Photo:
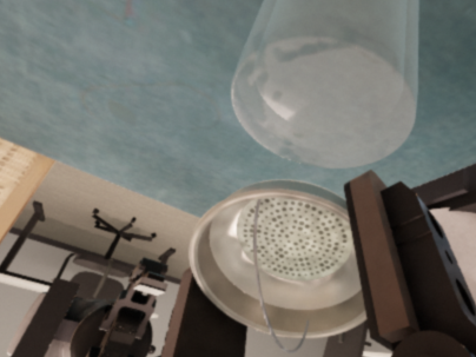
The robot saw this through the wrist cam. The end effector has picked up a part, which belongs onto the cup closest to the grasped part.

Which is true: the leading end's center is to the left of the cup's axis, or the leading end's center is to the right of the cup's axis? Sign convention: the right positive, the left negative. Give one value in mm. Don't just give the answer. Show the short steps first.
Leading end at [293, 237], cup at [319, 117]
Gap along the axis ≈ 46.6 mm
Pushed straight on, it lands at [318, 118]
Its miss has a component of 0.4 px to the left
Scale that way ≈ 2.76 px/mm
Offset = 0.4 / 2.76 = 0.1 mm
So: -0.1
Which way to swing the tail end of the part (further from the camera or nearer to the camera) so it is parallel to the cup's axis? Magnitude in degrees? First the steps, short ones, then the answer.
If it were straight, the part would be seen about 69° from end-on
It's seen about 41° from end-on
Its tail end leans 69 - 41 = 28° nearer to the camera, so its leading end points further from the camera
So: 28° further
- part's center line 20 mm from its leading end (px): [281, 291]
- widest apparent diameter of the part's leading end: 134 px
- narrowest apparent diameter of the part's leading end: 103 px
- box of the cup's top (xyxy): [230, 36, 415, 168]
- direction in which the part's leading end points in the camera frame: [0.14, -0.51, 0.85]
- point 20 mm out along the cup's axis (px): [309, 162]
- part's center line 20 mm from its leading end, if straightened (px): [279, 307]
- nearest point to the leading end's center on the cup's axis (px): [294, 236]
